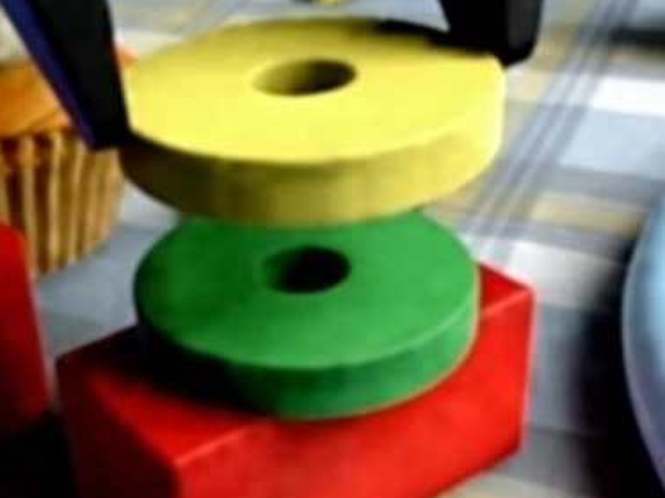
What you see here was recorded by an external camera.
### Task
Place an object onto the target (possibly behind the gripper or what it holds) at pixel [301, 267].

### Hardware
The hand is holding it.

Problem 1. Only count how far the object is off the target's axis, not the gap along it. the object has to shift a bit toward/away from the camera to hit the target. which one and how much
away, 3.1 mm
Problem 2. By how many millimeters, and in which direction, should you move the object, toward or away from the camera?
3.1 mm away from the camera
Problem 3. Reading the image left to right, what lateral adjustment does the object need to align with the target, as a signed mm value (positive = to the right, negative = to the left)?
-0.7 mm
